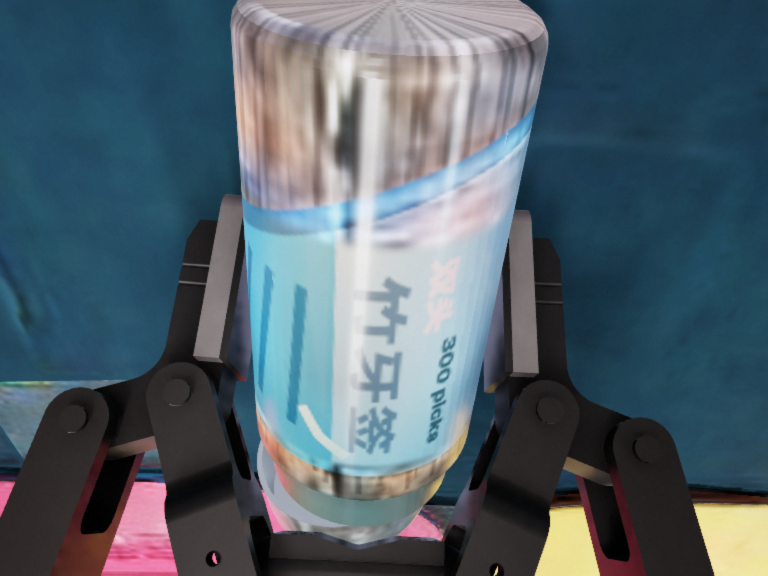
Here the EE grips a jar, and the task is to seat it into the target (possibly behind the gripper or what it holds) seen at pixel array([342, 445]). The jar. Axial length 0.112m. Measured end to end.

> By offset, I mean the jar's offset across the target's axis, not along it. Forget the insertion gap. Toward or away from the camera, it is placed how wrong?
Too much toward the camera
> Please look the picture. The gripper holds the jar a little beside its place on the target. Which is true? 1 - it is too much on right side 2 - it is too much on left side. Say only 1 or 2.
1
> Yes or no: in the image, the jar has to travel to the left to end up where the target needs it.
Yes
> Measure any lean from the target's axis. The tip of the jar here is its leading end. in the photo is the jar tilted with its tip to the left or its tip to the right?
left
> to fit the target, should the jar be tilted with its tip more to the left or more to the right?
right
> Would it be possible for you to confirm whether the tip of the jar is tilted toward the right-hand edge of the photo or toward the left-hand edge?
It is tilted toward the left-hand edge.
